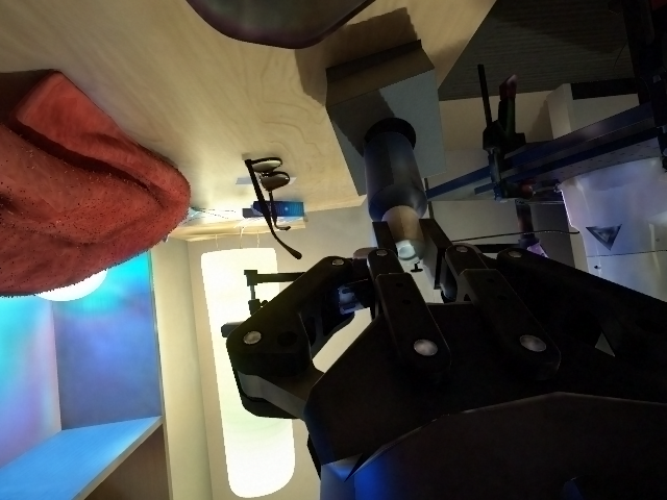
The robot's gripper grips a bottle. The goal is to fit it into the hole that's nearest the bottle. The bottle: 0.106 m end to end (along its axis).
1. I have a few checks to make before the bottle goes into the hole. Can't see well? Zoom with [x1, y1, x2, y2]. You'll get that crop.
[270, 60, 530, 320]
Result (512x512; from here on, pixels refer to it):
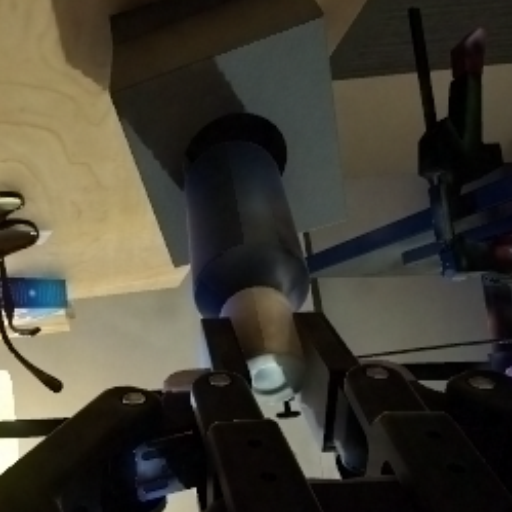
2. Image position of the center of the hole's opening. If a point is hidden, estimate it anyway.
[234, 163]
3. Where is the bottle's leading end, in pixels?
[230, 182]
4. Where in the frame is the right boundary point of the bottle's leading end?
[276, 170]
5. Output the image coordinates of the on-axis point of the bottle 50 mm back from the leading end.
[248, 258]
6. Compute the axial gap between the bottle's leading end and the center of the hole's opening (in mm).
3.0 mm
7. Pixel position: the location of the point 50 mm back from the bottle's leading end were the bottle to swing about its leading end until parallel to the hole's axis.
[246, 261]
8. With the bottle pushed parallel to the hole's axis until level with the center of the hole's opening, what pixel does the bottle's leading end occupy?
[230, 179]
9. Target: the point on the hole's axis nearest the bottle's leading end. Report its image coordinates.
[235, 167]
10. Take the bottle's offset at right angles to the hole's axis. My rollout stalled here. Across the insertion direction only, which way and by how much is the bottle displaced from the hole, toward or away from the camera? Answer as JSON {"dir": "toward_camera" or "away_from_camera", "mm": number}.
{"dir": "away_from_camera", "mm": 5.9}
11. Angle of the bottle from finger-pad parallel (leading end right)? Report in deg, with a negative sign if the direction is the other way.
0.4
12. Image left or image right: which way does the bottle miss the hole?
Image left
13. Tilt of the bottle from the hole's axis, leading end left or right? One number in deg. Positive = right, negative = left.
-0.9
